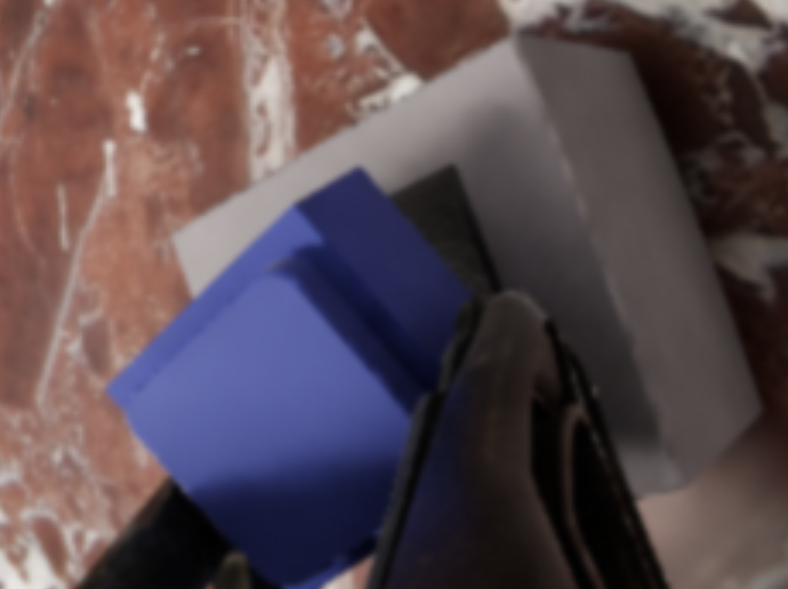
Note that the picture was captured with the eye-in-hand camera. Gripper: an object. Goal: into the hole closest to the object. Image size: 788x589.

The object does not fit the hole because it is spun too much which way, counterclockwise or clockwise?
counterclockwise

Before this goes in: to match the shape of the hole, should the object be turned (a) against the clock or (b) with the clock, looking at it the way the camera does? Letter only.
b

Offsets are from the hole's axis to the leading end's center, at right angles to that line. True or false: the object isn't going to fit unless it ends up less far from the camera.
False

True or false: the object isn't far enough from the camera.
True

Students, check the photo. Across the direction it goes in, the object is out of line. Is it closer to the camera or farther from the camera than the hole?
Closer

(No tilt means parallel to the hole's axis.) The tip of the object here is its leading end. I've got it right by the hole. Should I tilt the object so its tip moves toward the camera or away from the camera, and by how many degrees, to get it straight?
Tip toward the camera, 14°

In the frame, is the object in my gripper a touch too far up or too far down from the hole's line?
up

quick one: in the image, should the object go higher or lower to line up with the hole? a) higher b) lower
b

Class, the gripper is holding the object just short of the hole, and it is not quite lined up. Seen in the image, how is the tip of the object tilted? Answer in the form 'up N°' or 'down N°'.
up 14°
